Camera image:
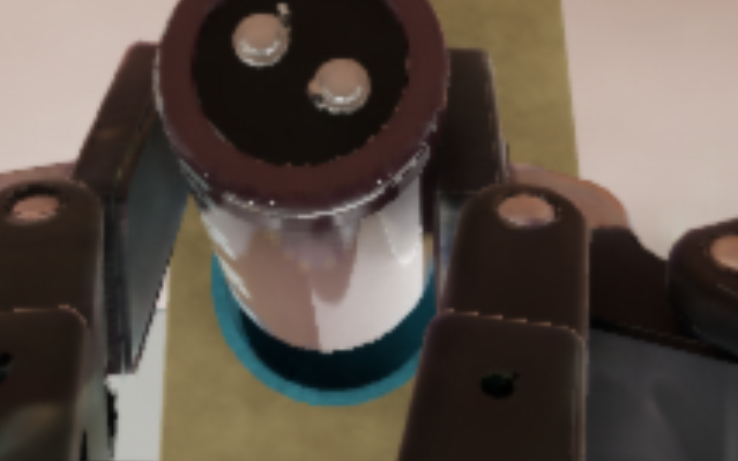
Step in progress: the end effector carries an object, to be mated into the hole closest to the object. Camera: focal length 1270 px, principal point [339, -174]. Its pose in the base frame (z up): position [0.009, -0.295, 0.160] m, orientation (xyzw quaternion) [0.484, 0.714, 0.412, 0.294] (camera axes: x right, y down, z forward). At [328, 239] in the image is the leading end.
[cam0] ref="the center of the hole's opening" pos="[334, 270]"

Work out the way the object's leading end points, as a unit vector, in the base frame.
[0.91, 0.40, 0.10]
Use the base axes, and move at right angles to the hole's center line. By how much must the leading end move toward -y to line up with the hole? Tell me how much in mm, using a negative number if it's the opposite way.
-0.1
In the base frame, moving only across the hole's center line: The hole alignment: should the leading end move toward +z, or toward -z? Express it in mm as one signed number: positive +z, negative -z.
1.9
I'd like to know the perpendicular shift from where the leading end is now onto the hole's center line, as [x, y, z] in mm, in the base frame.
[-0.1, 0.1, 1.9]
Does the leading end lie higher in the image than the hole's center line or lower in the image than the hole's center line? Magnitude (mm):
Higher, 1.9 mm
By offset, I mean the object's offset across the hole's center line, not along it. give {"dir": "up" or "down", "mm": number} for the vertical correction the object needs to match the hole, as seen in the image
{"dir": "down", "mm": 1.9}
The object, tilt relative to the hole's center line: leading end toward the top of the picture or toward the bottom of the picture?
Down
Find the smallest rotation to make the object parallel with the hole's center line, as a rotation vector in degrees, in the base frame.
[-2, 5, 0]
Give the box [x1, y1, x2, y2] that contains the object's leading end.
[222, 136, 436, 352]
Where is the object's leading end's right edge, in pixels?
[436, 238]
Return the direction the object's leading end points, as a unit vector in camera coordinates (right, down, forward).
[0.04, 0.57, 0.82]
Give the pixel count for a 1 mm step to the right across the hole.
6.7
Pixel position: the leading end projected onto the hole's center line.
[329, 253]
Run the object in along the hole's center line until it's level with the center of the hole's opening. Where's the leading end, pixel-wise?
[333, 257]
